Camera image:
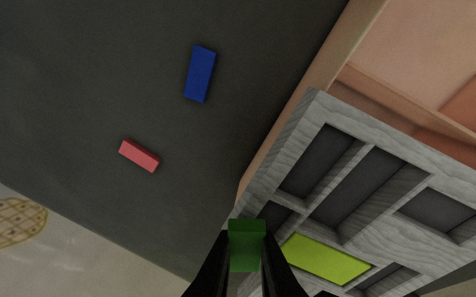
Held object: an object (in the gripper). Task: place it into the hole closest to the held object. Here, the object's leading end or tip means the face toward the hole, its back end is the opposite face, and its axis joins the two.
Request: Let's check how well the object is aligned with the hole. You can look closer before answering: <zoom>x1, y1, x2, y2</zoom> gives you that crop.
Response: <zoom>190, 127, 360, 297</zoom>
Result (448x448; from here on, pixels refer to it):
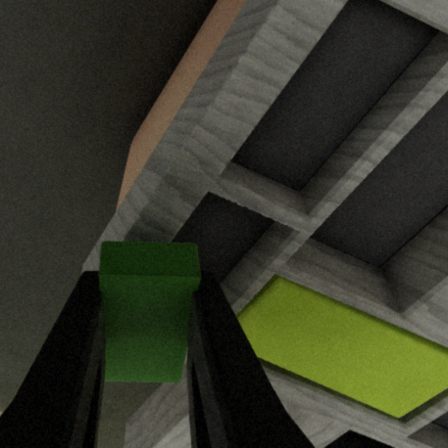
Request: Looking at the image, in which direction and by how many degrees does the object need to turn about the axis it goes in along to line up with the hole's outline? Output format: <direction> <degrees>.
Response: clockwise 23
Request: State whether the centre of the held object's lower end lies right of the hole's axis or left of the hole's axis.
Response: left
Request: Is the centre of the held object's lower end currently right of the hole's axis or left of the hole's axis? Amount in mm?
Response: 12.9 mm left
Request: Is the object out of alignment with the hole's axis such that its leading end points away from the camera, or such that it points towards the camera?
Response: towards
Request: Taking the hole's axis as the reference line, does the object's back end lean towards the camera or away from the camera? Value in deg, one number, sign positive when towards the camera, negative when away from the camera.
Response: -7
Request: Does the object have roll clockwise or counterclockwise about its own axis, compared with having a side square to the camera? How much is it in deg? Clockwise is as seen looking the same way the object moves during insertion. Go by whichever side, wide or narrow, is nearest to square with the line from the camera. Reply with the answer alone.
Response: 3° clockwise
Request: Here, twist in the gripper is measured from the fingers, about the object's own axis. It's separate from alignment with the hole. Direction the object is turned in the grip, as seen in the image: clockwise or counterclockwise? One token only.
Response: clockwise
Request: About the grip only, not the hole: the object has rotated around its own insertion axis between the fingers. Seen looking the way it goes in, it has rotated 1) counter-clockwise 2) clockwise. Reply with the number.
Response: 2
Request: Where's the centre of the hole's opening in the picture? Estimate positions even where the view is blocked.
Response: (201, 275)
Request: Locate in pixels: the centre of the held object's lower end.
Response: (144, 300)
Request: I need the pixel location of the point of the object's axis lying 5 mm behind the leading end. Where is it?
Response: (144, 323)
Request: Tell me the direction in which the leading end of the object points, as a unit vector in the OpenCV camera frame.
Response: [0.01, -0.53, 0.85]
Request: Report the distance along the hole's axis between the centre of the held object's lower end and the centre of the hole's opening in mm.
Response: 7.8 mm
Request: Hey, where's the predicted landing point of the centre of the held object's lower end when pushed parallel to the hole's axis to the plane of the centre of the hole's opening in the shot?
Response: (146, 270)
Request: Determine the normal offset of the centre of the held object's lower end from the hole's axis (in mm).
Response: 12.9
